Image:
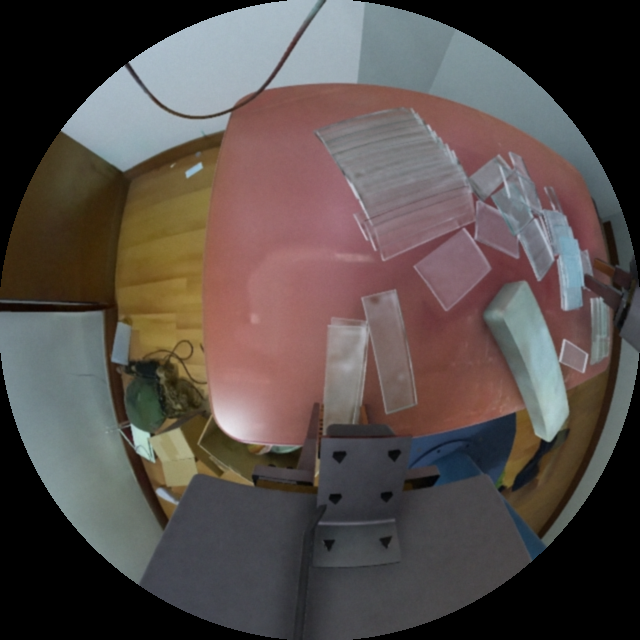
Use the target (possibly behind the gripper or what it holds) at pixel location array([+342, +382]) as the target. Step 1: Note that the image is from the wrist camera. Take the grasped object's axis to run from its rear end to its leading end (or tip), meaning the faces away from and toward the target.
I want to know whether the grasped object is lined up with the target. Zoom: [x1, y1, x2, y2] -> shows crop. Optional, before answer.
[200, 250, 450, 500]
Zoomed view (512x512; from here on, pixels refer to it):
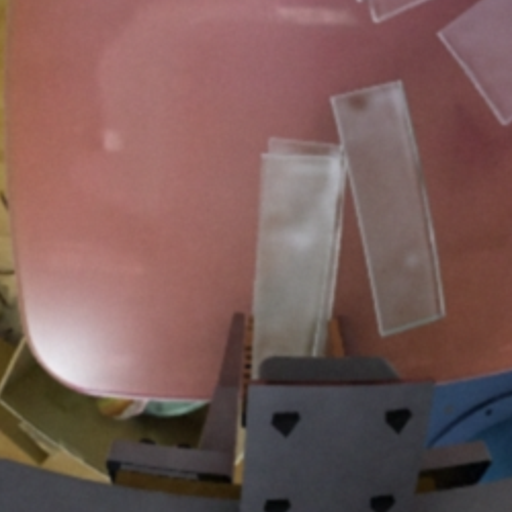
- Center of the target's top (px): (292, 271)
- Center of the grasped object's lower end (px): (293, 291)
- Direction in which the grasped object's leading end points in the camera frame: [0.03, -0.14, 0.99]
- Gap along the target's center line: 8.2 mm
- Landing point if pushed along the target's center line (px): (292, 283)
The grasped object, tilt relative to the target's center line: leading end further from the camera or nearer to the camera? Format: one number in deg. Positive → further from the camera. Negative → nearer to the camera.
-7
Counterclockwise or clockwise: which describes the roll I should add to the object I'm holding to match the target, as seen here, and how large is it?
Clockwise, 3°.
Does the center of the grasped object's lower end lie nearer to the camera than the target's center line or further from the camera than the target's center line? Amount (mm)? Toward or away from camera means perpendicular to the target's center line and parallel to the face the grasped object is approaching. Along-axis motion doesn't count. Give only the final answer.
Further, 4.4 mm
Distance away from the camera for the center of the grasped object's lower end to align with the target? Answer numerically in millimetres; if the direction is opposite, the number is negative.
-4.4
